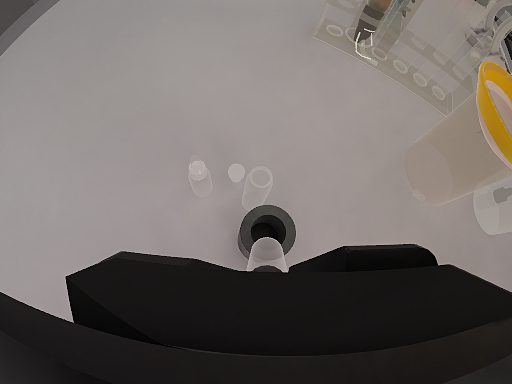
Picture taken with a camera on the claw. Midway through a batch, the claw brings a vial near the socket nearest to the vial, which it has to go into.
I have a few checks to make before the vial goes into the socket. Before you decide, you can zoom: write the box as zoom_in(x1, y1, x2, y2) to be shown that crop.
zoom_in(180, 170, 300, 290)
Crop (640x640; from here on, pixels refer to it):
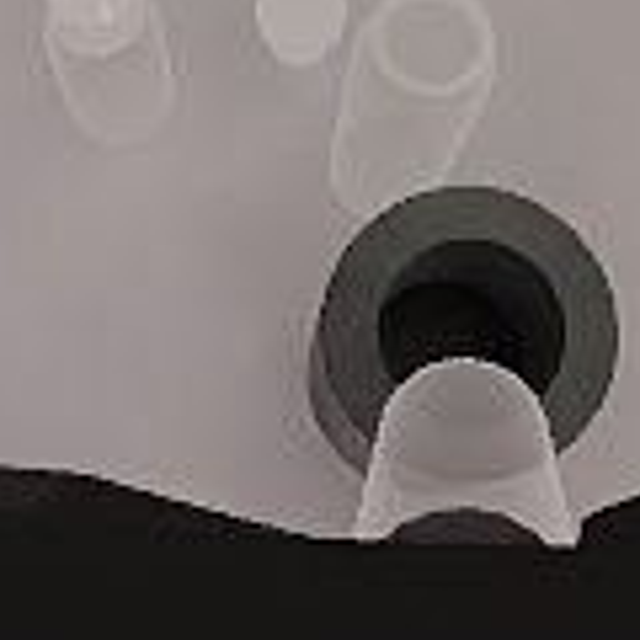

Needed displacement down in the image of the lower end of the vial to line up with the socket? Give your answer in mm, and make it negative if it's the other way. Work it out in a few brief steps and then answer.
Leading end at (463, 438), socket at (472, 331)
Gap along the axis ≈ 3.5 mm
Pushed straight in, it lands at (459, 440)
Its miss has a component of 109.5 px down in the image
Scale that way ≈ 7.75 px/mm
Offset = 109.5 / 7.75 = 14.1 mm
So: -14.1

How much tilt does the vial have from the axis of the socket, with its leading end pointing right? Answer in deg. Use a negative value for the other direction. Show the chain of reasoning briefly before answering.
Leading end at (463, 438)
30 mm back along its center line: (462, 513)
If it were straight, that would be at (506, 418)
The difference has a component of 40.8 px left
At about 9.56 px/mm, that's 40.8 / 9.56 = 4.3 mm
Its back end leans asin(4.3 / 30) = 8° that way, so its leading end points right
So: 8

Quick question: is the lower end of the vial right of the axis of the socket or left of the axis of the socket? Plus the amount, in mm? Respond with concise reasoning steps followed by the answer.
Leading end at (463, 438), socket at (472, 331)
Gap along the axis ≈ 3.5 mm
Pushed straight in, it lands at (459, 440)
Its miss has a component of 14.2 px left
Scale that way ≈ 7.75 px/mm
Offset = 14.2 / 7.75 = 1.8 mm
So: Left, 1.8 mm

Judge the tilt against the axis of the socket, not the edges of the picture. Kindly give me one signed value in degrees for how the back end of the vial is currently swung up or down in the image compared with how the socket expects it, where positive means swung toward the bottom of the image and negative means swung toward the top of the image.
+19°
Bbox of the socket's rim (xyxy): [378, 238, 565, 425]
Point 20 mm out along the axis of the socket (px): (499, 305)
